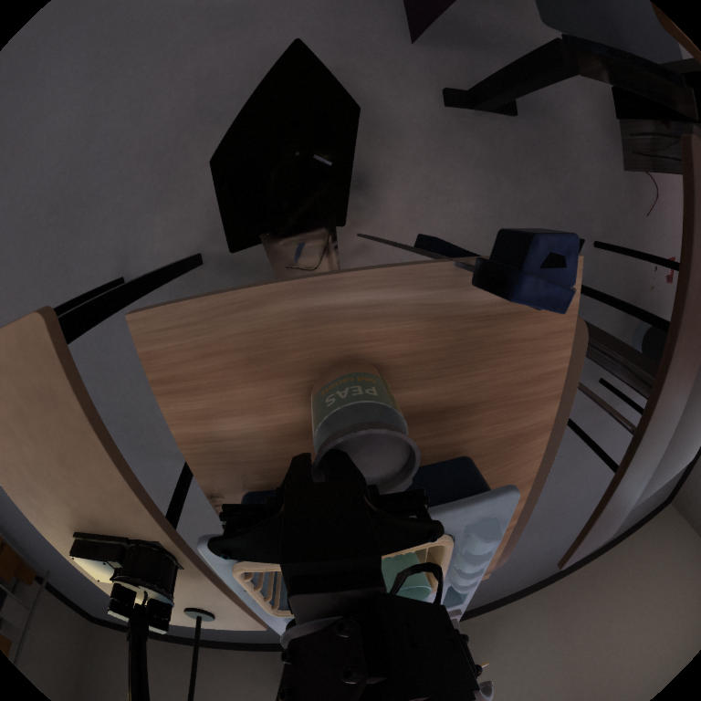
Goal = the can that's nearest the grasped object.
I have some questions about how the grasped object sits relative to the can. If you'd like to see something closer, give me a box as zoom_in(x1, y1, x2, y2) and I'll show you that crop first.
zoom_in(260, 360, 430, 530)
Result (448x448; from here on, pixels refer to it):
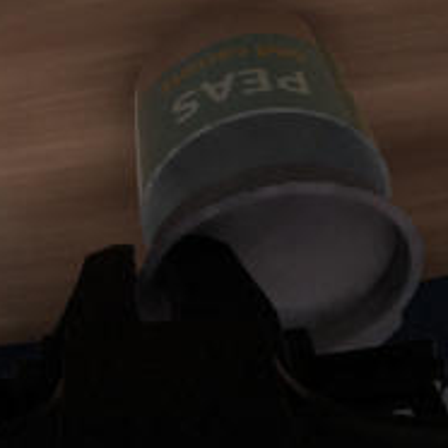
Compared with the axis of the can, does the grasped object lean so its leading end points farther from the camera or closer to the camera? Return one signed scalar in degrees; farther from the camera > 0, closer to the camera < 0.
-4
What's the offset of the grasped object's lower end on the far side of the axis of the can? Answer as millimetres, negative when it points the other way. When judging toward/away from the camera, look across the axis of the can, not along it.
+2
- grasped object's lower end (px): (275, 256)
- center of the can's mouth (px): (268, 213)
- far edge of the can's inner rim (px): (288, 294)
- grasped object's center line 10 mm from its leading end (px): (282, 287)
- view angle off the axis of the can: 41°
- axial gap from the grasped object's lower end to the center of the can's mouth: 14 mm
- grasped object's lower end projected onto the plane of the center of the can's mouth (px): (265, 219)
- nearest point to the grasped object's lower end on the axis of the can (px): (277, 250)
